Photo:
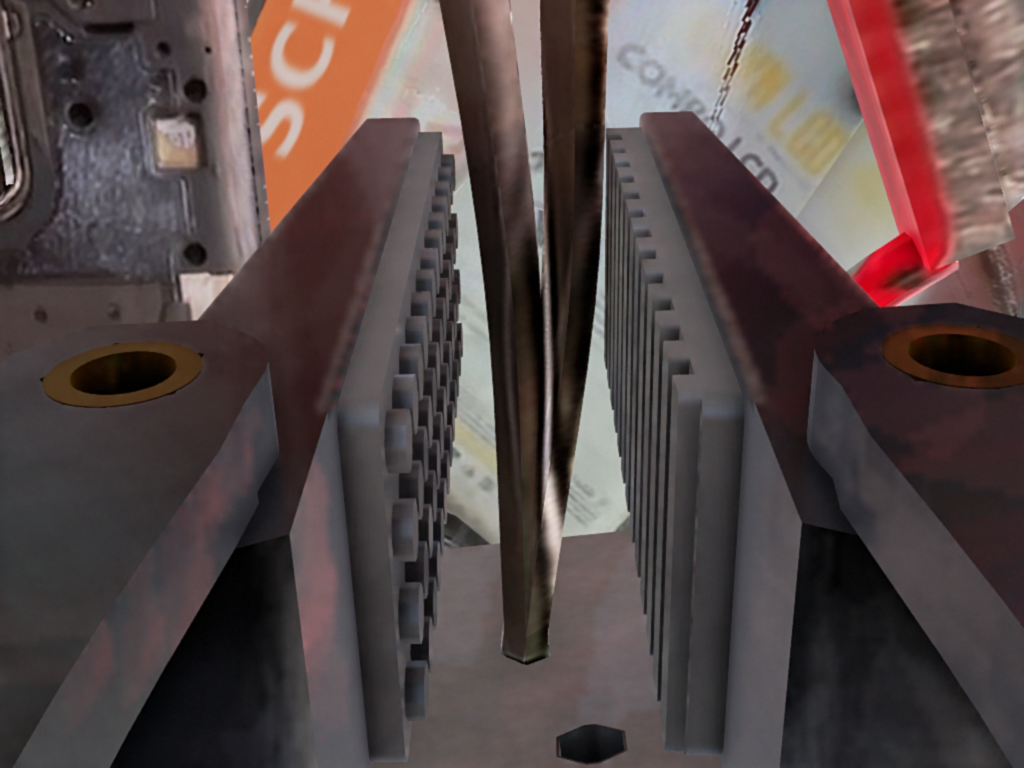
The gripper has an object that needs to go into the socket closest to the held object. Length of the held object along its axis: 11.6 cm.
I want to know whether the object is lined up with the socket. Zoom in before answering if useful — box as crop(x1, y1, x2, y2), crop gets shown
crop(360, 298, 830, 768)
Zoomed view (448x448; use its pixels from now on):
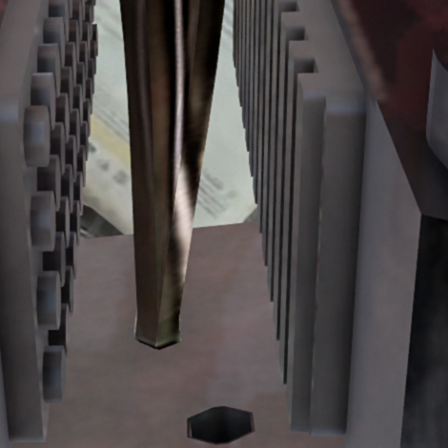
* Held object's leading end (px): (157, 335)
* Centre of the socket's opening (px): (220, 424)
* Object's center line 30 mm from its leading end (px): (162, 92)
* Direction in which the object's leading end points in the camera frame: [-0.01, 0.89, 0.45]
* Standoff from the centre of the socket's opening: 11.8 mm
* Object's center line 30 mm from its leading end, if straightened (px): (124, 75)
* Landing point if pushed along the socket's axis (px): (169, 427)
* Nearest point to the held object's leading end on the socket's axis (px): (209, 332)
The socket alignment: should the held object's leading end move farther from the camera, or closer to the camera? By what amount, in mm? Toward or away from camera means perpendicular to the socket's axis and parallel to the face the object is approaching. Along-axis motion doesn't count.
Closer, 0.7 mm
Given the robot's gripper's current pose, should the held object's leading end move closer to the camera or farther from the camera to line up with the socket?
Closer
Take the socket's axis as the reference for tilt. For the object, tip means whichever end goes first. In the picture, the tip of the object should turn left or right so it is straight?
right
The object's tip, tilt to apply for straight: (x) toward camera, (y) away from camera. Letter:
x
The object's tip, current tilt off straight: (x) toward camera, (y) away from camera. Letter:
y
